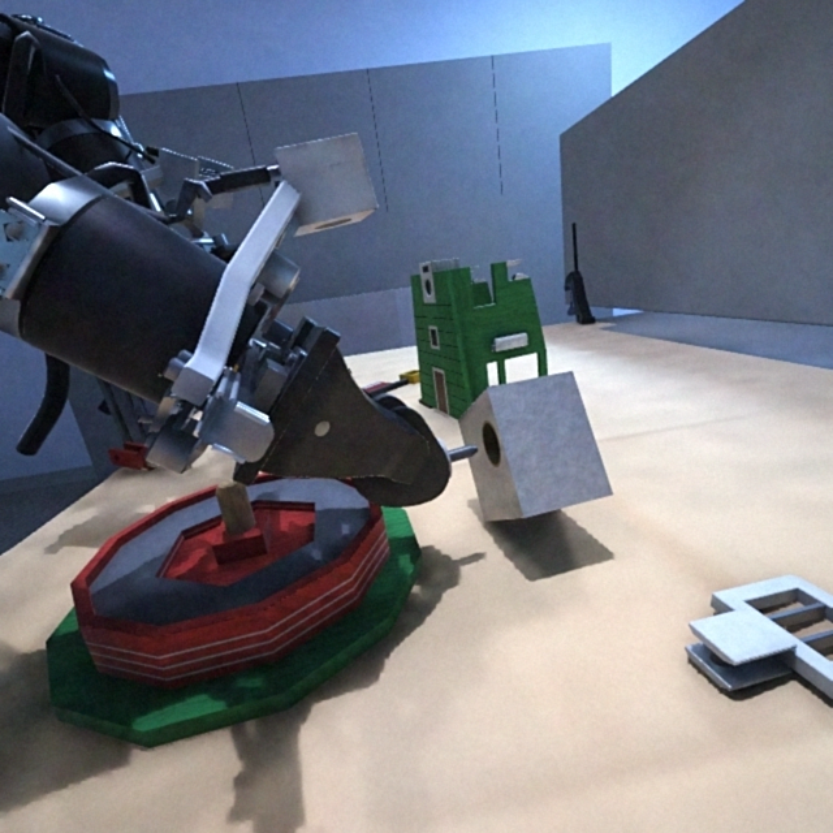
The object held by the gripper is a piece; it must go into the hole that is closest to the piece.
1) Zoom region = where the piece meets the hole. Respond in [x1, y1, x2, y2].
[390, 380, 530, 520]
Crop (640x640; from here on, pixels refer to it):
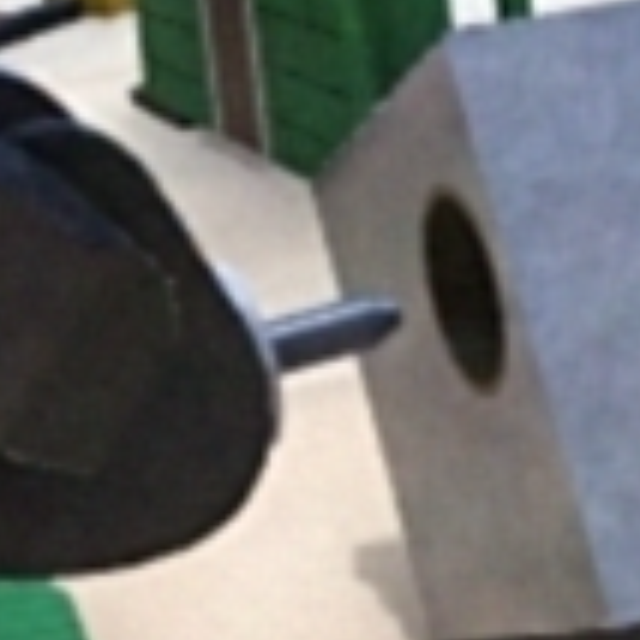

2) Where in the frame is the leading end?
(398, 313)

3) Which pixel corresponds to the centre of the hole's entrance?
(462, 291)

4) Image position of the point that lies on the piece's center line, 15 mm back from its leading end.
(267, 351)

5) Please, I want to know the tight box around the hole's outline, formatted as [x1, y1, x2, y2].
[424, 195, 503, 386]

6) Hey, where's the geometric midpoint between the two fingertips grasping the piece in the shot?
(207, 420)

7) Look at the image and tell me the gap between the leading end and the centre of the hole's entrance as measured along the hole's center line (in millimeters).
8.2 mm

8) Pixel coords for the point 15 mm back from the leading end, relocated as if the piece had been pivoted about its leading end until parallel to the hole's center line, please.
(262, 343)

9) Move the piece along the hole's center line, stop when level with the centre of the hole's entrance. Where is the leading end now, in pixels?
(471, 297)

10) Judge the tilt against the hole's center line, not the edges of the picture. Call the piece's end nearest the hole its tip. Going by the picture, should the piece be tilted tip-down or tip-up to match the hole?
tip-down

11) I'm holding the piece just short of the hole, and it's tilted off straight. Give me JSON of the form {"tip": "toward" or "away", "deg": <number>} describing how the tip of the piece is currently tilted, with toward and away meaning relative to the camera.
{"tip": "away", "deg": 3.5}

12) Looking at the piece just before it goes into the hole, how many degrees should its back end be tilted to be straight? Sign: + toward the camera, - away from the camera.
-3.5°

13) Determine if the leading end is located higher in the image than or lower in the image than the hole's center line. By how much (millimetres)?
Lower, 0.9 mm

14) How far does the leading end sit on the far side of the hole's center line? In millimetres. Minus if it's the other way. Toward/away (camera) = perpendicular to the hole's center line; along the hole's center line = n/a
-2.2

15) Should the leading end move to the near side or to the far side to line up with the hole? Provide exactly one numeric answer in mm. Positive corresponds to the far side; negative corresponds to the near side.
2.2
